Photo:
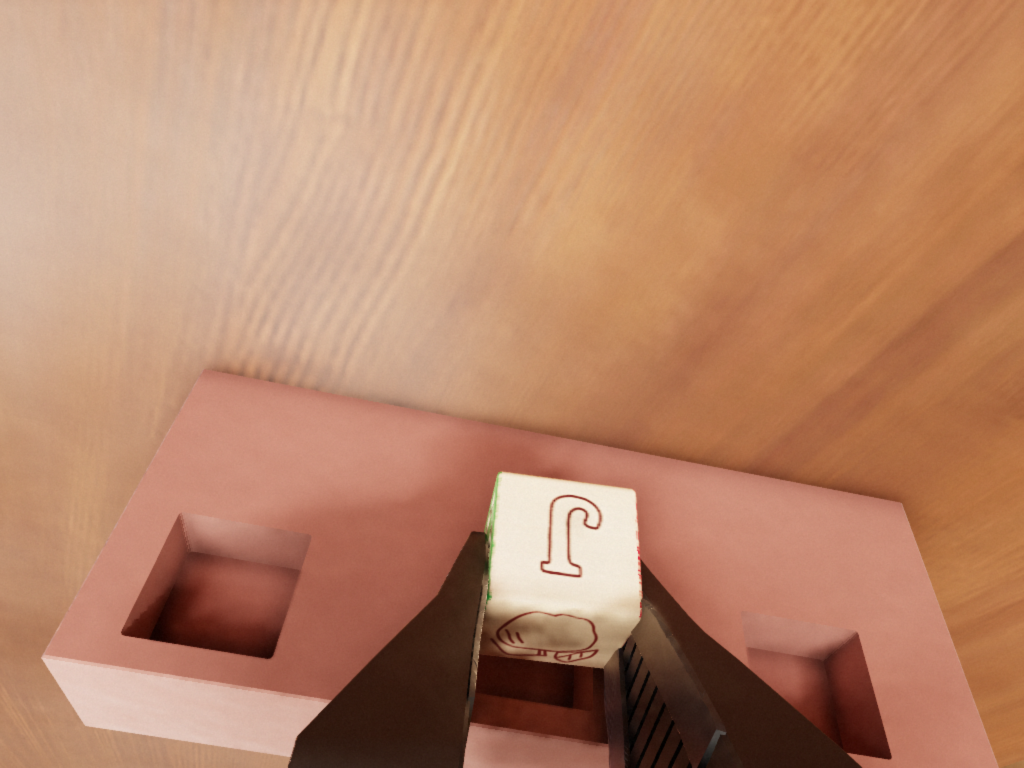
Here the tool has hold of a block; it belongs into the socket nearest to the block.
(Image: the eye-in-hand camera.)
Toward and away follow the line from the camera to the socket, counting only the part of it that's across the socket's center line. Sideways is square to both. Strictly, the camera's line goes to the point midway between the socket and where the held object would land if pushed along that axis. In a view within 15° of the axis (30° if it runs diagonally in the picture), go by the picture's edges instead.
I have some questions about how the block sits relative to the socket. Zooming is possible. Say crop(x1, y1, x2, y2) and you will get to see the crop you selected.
crop(440, 478, 730, 768)
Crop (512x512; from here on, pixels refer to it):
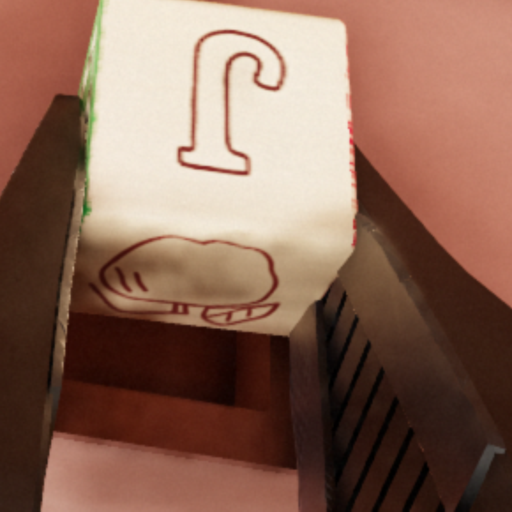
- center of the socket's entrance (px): (154, 273)
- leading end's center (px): (179, 214)
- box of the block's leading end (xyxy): [54, 100, 295, 341]
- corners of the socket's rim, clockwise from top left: (50, 149), (270, 187), (270, 412), (19, 371)
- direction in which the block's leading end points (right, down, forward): [-0.14, 0.64, 0.75]
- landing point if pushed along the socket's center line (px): (173, 228)
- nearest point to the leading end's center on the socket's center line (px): (160, 260)
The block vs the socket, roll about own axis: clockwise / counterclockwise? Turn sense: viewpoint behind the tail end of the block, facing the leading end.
counterclockwise
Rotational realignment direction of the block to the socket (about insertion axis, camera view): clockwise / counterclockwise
clockwise
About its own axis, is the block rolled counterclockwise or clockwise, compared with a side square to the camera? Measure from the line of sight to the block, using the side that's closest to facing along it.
counterclockwise
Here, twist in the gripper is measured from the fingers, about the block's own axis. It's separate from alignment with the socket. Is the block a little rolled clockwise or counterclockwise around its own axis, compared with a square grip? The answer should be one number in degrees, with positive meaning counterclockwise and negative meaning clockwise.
1
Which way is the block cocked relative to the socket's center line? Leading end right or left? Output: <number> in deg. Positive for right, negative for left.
1
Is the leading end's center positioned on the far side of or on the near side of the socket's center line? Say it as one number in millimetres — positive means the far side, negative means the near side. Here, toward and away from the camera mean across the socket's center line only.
7.1
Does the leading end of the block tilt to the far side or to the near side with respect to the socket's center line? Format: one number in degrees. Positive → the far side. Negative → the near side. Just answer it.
4
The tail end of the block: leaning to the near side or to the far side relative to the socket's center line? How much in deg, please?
near side, 4 deg
